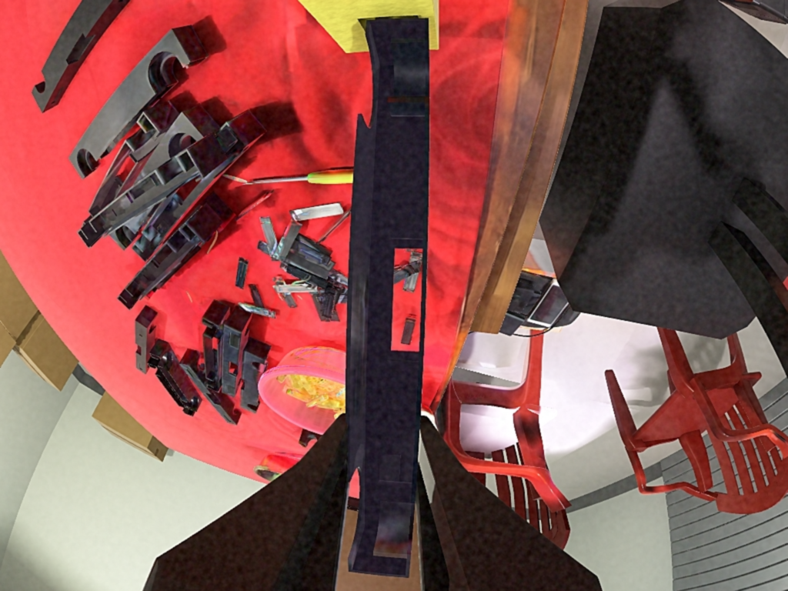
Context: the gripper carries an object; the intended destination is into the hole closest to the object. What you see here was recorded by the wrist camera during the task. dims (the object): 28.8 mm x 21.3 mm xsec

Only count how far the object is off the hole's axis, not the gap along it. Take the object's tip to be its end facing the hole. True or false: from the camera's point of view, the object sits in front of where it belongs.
True

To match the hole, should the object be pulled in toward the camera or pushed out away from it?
Pushed out

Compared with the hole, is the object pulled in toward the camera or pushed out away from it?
Pulled in

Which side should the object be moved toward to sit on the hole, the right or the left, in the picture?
left

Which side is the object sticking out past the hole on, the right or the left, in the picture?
right

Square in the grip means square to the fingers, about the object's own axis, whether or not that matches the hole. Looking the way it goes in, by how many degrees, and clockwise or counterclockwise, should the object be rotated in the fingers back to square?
It should be rotated 6° clockwise back to square.

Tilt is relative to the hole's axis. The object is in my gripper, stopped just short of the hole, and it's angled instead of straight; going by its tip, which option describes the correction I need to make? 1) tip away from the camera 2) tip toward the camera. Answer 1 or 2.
2

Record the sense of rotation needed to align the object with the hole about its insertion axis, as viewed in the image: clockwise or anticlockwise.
anticlockwise

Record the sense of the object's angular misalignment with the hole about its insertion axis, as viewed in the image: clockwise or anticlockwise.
clockwise

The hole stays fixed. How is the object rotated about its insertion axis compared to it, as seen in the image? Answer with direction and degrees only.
clockwise 3 degrees
